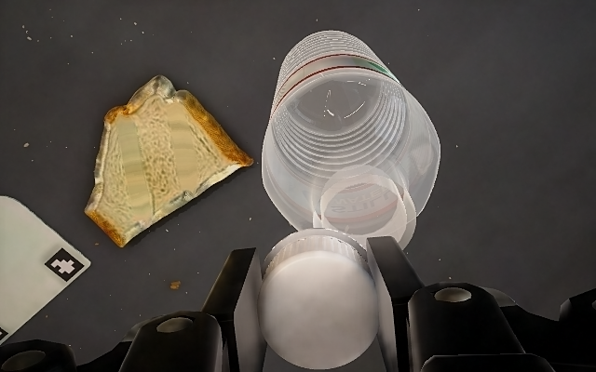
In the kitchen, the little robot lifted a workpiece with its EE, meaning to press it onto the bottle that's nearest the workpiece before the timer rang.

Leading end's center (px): (318, 284)
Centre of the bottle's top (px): (364, 221)
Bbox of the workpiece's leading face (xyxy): [259, 227, 377, 340]
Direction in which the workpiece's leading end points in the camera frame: [0.03, -0.16, 0.99]
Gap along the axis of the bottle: 19.6 mm
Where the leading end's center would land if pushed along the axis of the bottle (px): (316, 244)
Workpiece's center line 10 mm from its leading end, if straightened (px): (319, 310)
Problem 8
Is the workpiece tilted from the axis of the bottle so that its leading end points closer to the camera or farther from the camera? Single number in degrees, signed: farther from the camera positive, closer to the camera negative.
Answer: 13
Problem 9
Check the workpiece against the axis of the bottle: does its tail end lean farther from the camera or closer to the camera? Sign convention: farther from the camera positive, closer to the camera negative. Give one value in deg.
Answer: -13
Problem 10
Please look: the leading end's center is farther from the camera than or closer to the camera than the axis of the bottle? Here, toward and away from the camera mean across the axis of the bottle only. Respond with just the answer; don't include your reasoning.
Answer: Farther
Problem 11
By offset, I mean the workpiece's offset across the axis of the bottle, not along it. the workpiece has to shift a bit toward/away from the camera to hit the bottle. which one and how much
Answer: toward, 4.5 mm
